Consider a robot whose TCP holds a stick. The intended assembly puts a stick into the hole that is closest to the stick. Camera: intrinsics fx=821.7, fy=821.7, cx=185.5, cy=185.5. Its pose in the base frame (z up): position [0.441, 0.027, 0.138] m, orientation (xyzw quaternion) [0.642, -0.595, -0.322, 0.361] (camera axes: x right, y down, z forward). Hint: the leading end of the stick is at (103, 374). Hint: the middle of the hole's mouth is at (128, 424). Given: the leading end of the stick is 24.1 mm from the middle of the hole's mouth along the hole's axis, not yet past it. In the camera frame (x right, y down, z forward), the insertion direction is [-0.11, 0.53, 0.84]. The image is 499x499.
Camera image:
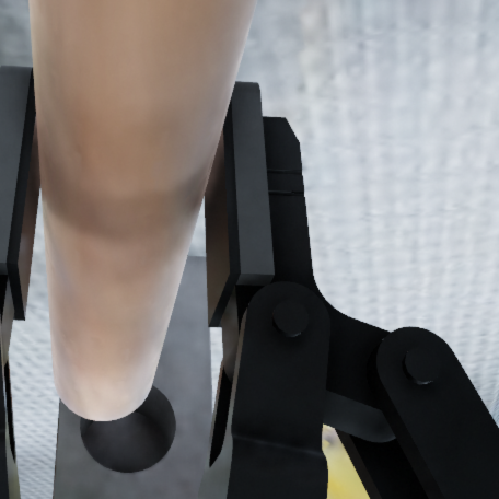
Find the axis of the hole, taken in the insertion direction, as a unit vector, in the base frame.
[-1.00, 0.03, 0.00]
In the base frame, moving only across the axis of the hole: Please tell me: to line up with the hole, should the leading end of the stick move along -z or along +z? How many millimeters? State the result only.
+z, 8 mm
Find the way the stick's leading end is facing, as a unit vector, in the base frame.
[-1.00, 0.03, -0.03]
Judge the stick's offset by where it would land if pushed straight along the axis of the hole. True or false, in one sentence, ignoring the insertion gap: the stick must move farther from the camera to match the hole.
False, it must not move farther from the camera.
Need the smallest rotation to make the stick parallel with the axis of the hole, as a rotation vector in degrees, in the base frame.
[0, 2, 0]
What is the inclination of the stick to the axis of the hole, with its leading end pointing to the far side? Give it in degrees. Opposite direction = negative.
1
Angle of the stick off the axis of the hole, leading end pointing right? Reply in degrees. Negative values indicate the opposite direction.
0
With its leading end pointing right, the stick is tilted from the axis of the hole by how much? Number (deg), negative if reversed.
0
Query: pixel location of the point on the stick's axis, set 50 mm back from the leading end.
(109, 311)
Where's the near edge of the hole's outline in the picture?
(122, 473)
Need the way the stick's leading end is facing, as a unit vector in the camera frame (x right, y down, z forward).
[-0.12, 0.51, 0.85]
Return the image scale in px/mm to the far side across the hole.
3.1
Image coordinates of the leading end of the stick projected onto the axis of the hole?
(132, 400)
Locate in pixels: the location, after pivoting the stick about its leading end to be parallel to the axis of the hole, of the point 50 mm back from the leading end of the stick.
(109, 306)
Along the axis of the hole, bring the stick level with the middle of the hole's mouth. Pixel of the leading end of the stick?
(101, 399)
